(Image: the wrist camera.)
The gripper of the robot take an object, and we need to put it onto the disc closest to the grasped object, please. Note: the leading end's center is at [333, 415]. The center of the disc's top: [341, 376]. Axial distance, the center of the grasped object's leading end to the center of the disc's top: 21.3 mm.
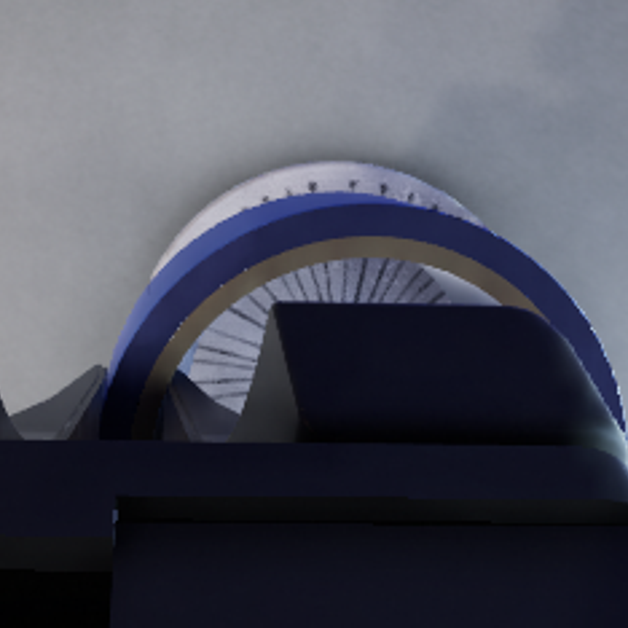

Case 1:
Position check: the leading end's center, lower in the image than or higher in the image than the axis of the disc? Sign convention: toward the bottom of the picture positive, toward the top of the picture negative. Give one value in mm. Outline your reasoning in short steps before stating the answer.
Leading end at [333, 415], disc at [341, 376]
Gap along the axis ≈ 21.3 mm
Pushed straight on, it lands at [316, 389]
Its miss has a component of 13.5 px toward the bottom of the picture
Scale that way ≈ 4.3 px/mm
Offset = 13.5 / 4.3 = 3.1 mm
So: 3.1

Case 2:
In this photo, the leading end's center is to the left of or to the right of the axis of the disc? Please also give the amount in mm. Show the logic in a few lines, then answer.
Leading end at [333, 415], disc at [341, 376]
Gap along the axis ≈ 21.3 mm
Pushed straight on, it lands at [316, 389]
Its miss has a component of 25.1 px to the left
Scale that way ≈ 4.12 px/mm
Offset = 25.1 / 4.12 = 6.1 mm
So: Left, 6.1 mm

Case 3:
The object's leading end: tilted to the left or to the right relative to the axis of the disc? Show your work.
Leading end at [333, 415]
10 mm back along its center line: [346, 433]
If it were straight, that would be at [343, 429]
The difference has a component of 3.1 px to the right
At about 4.97 px/mm, that's 3.1 / 4.97 = 0.6 mm
Its tail end leans asin(0.6 / 10) = 3° that way, so its leading end points to the left
So: Left

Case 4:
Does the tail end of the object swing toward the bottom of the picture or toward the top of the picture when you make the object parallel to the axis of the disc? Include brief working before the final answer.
Leading end at [333, 415]
10 mm back along its center line: [346, 433]
If it were straight, that would be at [343, 429]
The difference has a component of 4.7 px toward the bottom of the picture
At about 5.24 px/mm, that's 4.7 / 5.24 = 0.9 mm
Its tail end leans asin(0.9 / 10) = 5° that way, so its leading end points toward the top of the picture
So: Up
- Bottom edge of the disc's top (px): [348, 610]
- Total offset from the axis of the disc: 6.9 mm
